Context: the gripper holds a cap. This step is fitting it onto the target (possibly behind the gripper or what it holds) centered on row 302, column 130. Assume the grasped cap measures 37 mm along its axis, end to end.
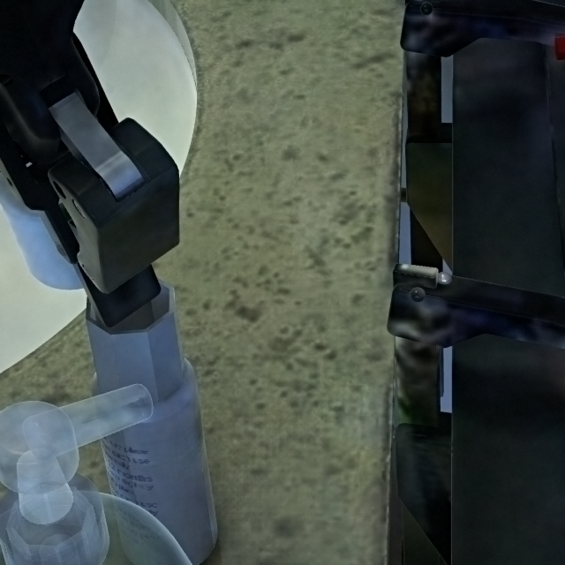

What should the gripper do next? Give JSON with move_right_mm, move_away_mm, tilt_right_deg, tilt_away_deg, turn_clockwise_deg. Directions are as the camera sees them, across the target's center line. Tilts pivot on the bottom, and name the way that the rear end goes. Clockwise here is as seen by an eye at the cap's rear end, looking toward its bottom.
{"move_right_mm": 12.8, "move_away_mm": -11.8, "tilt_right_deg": 7, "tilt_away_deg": 7, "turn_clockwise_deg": 0}
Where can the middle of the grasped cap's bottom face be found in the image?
(79, 249)
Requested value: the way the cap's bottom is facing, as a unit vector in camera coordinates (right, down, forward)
[0.16, 0.62, 0.77]
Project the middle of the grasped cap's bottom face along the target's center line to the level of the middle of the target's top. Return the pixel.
(86, 285)
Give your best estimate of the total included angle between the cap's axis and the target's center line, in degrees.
10 degrees
